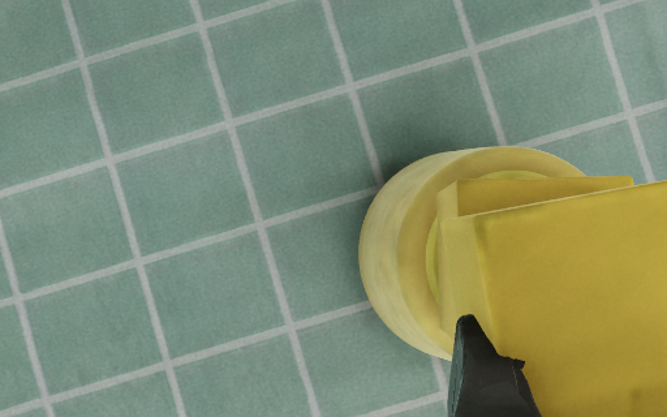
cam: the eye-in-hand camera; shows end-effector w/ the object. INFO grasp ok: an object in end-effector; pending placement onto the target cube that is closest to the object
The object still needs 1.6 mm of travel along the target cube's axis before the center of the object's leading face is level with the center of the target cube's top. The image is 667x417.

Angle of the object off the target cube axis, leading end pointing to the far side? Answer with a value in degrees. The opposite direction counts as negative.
-1
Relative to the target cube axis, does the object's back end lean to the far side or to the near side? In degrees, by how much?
Far side, 1°
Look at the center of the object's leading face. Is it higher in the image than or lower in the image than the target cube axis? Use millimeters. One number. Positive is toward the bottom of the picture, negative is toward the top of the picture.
5
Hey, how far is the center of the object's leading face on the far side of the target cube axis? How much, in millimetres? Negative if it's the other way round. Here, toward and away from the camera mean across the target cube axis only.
-1
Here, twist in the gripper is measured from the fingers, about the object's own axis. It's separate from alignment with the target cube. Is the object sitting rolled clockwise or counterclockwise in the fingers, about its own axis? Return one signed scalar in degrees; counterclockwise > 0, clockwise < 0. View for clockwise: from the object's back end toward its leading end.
12
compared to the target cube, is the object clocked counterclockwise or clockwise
counterclockwise
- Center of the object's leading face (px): [543, 291]
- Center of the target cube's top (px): [548, 263]
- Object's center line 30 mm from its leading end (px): [602, 308]
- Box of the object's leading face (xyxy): [438, 188, 649, 395]
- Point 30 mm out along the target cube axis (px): [603, 268]
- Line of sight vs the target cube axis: 15°
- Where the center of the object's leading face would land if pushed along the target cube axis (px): [541, 290]
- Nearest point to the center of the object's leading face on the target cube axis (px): [550, 263]
